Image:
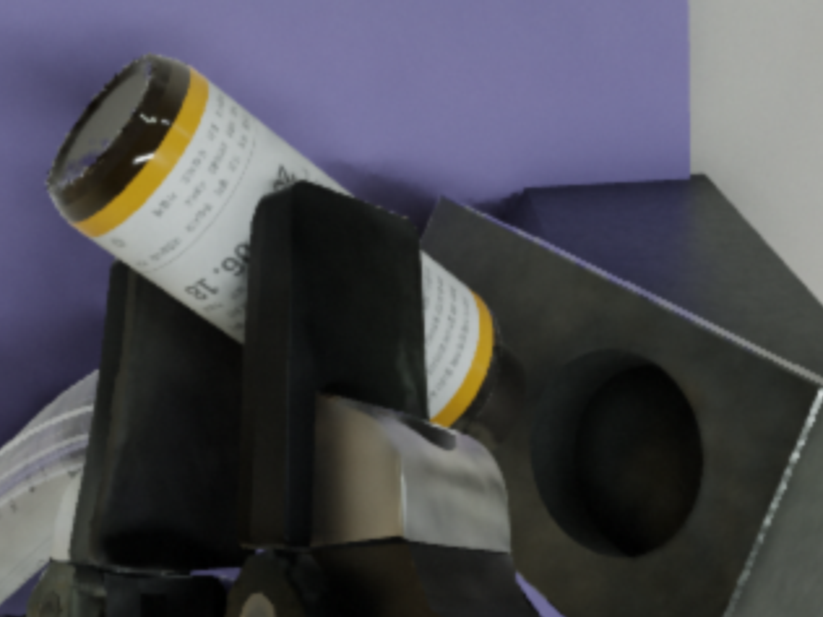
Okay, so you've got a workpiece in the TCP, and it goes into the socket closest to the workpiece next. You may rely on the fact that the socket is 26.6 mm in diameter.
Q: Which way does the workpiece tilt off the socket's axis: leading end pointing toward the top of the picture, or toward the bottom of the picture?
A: Down

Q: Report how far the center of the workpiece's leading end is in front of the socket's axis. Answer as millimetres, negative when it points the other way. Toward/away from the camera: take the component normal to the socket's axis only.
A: -15.0

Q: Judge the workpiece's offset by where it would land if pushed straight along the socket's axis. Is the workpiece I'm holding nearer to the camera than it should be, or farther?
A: It's farther than it should be.

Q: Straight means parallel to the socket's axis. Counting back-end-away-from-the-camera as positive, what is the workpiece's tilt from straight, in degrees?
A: 6 degrees

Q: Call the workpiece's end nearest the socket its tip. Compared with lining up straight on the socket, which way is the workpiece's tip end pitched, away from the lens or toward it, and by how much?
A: Toward the lens, 6°
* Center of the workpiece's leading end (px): (474, 400)
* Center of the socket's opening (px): (609, 448)
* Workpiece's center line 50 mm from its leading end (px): (221, 211)
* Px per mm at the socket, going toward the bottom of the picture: 7.7
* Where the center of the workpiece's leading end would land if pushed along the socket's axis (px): (523, 414)
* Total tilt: 17°
